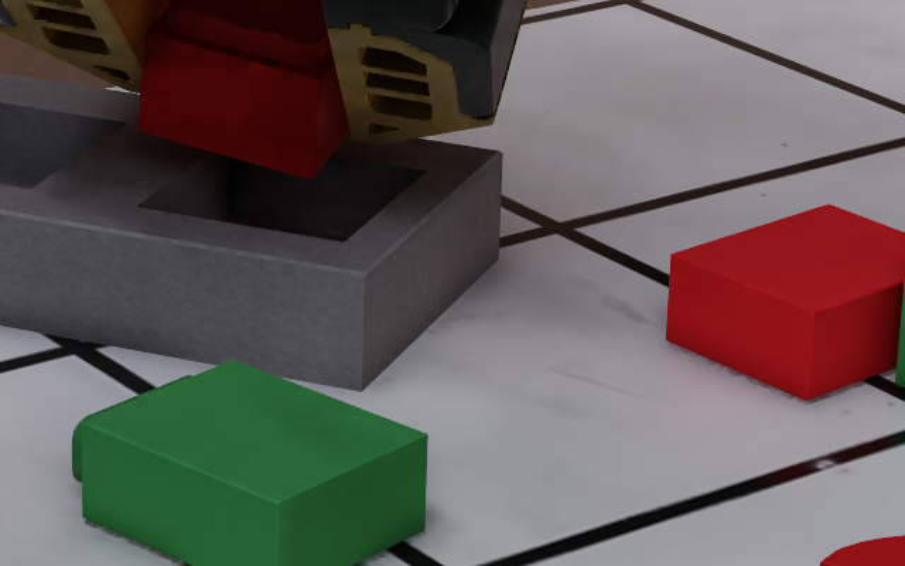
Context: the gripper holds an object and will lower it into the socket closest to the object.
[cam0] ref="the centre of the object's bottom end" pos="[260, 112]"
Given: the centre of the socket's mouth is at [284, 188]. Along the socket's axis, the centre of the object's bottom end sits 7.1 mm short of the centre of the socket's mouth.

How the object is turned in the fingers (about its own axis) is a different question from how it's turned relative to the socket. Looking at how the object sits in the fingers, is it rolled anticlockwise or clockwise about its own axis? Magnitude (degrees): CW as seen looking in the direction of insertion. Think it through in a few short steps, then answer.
Across its leading end, its midline runs from [175, 88] to [346, 136]
Square in the fingers, that would run from [170, 94] to [350, 129]
So it's rolled about 8° clockwise
=> 8° clockwise
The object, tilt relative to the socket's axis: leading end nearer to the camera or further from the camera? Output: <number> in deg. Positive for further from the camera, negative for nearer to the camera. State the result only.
13
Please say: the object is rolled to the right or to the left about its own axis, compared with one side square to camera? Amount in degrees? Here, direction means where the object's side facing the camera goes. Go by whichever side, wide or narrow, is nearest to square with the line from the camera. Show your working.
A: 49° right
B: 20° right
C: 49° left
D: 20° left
Across its leading end, its midline runs from [175, 88] to [346, 136]
Square to the camera, that would run from [167, 104] to [352, 119]
So it's rolled about 20° to the left
=> D
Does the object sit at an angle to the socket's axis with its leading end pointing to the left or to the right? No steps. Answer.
left
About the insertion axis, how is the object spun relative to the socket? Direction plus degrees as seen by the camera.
CCW 2°
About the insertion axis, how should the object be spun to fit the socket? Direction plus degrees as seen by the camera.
CW 2°
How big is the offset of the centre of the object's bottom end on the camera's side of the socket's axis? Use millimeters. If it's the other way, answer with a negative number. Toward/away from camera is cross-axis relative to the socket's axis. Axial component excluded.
-18.1
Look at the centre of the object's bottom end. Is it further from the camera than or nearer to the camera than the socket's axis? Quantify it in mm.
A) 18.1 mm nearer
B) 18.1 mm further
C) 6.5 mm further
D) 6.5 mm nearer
B
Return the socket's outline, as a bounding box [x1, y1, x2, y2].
[135, 139, 427, 242]
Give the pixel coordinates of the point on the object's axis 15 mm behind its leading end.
[266, 36]
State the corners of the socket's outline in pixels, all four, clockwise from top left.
[135, 206], [228, 139], [427, 170], [344, 242]
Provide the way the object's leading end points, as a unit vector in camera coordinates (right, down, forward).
[-0.10, 0.82, 0.56]
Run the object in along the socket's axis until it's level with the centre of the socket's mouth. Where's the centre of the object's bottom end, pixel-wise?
[259, 151]
